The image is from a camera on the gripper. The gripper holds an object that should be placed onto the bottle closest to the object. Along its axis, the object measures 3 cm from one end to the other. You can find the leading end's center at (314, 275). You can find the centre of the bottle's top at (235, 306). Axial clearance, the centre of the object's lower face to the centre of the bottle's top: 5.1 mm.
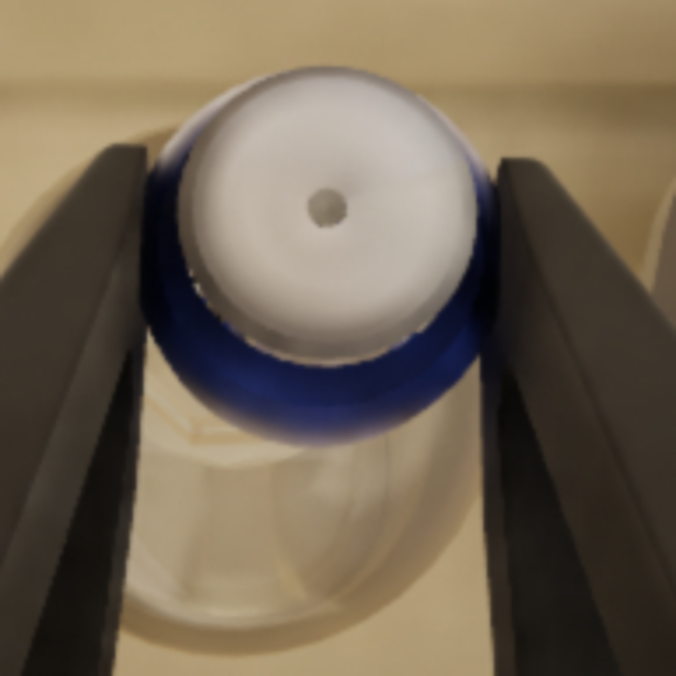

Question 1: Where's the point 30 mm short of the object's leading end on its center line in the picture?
(327, 207)
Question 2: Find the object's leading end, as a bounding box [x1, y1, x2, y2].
[145, 110, 485, 446]
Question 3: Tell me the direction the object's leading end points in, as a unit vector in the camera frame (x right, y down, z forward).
[0.05, 0.18, 0.98]
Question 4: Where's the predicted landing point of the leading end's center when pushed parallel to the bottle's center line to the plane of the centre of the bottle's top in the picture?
(310, 286)
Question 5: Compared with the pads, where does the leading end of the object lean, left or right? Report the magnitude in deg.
0°
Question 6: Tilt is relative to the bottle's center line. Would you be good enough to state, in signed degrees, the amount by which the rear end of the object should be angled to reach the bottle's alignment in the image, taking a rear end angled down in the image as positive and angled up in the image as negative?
-2°
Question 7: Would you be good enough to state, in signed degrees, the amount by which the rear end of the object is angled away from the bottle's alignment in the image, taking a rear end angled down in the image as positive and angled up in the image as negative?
+2°
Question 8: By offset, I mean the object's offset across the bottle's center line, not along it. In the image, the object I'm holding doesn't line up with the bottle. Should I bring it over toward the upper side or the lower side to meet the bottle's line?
lower
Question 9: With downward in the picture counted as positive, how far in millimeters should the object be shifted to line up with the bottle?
+2 mm
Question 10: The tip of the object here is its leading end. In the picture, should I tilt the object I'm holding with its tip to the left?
Yes
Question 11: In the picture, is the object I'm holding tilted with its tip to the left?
No
